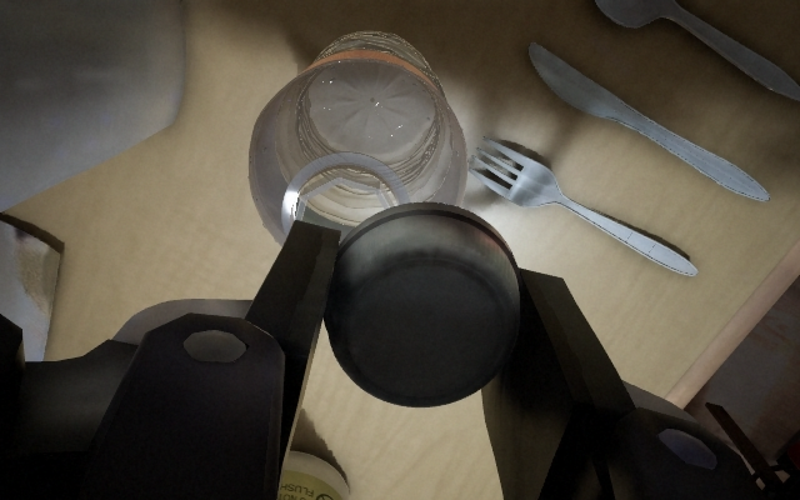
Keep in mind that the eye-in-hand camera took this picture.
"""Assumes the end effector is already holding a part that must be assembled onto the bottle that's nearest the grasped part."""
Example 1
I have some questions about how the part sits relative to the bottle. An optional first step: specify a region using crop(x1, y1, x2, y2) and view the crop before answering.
crop(210, 80, 630, 500)
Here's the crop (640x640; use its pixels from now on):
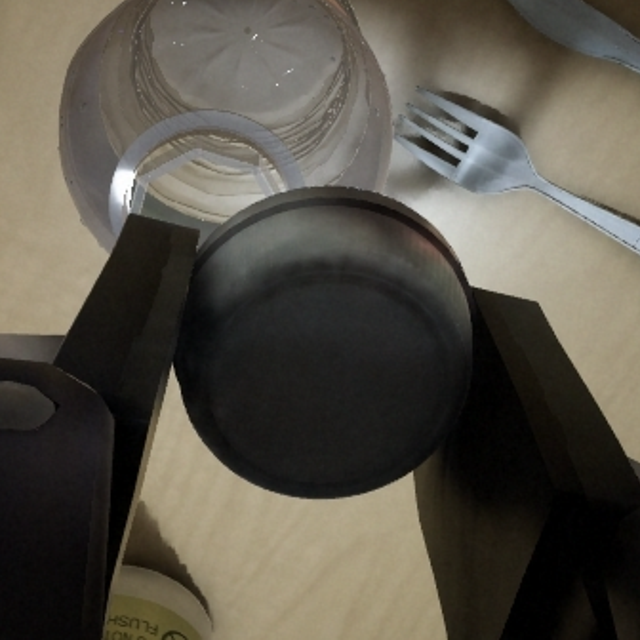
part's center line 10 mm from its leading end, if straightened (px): (327, 376)
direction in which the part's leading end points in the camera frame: [0.00, -0.40, 0.91]
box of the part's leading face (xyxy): [173, 185, 471, 450]
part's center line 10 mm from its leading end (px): (325, 379)
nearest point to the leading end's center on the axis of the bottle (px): (175, 387)
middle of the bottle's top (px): (205, 228)
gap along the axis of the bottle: 46.0 mm
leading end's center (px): (322, 326)
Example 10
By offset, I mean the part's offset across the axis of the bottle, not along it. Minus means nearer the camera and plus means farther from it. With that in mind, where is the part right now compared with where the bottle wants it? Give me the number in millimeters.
-7.7 mm
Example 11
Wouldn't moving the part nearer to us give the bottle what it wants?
No
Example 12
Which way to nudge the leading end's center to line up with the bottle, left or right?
left
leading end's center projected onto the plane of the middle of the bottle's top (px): (306, 184)
